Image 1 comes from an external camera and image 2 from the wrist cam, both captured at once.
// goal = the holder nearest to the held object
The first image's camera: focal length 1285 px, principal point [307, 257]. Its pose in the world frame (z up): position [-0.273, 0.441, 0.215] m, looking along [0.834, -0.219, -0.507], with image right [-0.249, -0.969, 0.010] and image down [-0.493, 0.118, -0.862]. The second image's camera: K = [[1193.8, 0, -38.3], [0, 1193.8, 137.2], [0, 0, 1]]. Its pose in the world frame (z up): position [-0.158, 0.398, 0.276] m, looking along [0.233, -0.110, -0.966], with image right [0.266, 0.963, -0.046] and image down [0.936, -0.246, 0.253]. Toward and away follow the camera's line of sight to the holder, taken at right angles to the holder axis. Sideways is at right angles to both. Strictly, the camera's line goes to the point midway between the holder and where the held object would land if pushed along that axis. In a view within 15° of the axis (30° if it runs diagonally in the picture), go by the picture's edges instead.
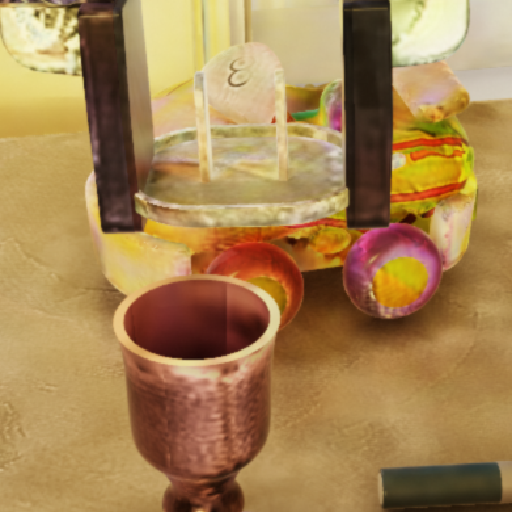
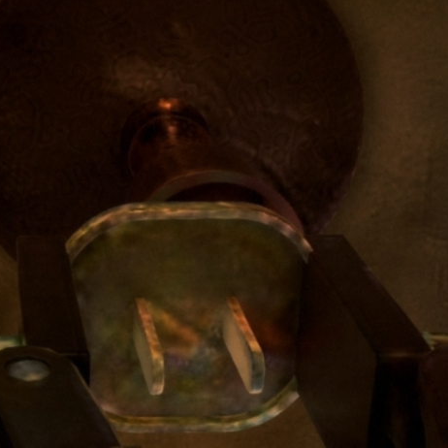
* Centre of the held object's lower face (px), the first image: [245, 182]
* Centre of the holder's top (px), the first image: [197, 317]
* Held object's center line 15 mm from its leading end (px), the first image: [240, 96]
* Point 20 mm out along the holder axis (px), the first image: [193, 218]
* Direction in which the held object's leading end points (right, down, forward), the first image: [0.03, 0.88, 0.47]
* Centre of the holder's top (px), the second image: [215, 257]
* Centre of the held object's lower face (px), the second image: [182, 313]
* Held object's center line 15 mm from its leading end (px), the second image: [202, 364]
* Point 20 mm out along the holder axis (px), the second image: [236, 305]
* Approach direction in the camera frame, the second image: [0.05, -0.25, 0.97]
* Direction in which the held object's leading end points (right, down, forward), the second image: [0.00, -0.30, 0.96]
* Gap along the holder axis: 28 mm
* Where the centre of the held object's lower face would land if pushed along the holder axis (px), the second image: [159, 246]
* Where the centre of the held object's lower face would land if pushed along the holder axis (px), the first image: [248, 324]
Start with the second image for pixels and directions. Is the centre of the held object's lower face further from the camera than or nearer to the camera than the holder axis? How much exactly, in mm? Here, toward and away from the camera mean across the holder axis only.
Nearer, 5 mm
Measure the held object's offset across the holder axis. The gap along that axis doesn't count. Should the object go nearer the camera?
No
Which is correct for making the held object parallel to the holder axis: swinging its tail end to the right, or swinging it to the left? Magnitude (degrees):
Left, 1 degree
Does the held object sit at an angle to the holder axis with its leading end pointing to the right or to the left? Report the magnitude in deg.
Left, 1 degree
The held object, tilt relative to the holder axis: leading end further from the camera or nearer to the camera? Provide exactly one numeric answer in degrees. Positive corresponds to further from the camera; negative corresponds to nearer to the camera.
-3
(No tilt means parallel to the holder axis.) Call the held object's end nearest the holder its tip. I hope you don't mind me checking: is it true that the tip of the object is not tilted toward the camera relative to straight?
No
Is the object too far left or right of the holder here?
left
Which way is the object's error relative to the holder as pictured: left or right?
Left
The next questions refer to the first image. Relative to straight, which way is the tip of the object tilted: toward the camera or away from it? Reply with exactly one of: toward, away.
toward
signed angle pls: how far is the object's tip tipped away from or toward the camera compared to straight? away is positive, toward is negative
-3°
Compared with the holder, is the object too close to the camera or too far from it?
Too close
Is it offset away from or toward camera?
Toward
